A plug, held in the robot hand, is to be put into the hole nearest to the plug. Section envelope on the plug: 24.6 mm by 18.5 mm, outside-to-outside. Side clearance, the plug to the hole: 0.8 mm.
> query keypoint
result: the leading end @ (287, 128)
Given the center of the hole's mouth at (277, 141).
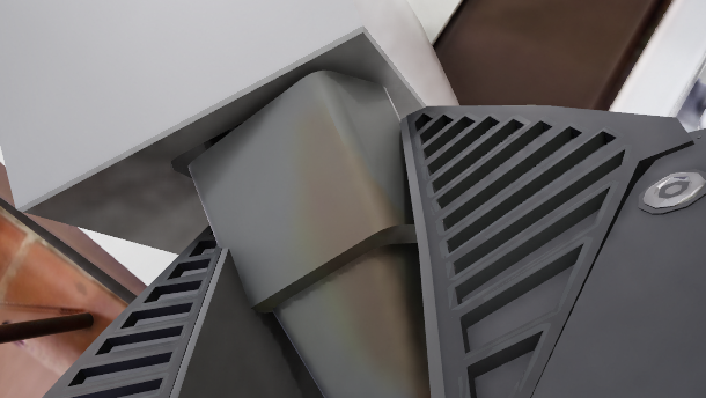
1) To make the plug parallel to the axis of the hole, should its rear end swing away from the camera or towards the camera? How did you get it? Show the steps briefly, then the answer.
If it were straight, the plug would be seen about 66° from end-on
It's seen about 68° from end-on
Its rear end leans 68 - 66 = 2° away from the camera, so its leading end points towards the camera
Answer: towards
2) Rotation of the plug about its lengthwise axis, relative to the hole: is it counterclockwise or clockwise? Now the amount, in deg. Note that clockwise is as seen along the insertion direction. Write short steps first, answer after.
Across its leading end, its midline runs from (225, 173) to (357, 78)
Matched to the hole, that would run from (211, 170) to (368, 83)
So it's rolled about 16° counterclockwise
Answer: 16° counterclockwise
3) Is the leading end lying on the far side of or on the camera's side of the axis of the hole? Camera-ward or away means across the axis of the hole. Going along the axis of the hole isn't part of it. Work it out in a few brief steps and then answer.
Leading end at (287, 128), hole at (277, 141)
Gap along the axis ≈ 0.8 mm
Pushed straight in, it lands at (285, 123)
Its miss has a component of 14.1 px towards the camera
Scale that way ≈ 3.0 px/mm
Offset = 14.1 / 3.0 = 4.7 mm
Answer: camera's side
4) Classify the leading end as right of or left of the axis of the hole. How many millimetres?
1.9 mm right
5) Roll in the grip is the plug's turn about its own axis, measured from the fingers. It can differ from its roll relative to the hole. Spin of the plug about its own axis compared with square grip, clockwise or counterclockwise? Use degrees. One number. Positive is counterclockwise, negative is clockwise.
+15
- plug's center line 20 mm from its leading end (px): (347, 262)
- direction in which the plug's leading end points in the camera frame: [-0.40, -0.87, 0.28]
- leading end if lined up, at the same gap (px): (279, 146)
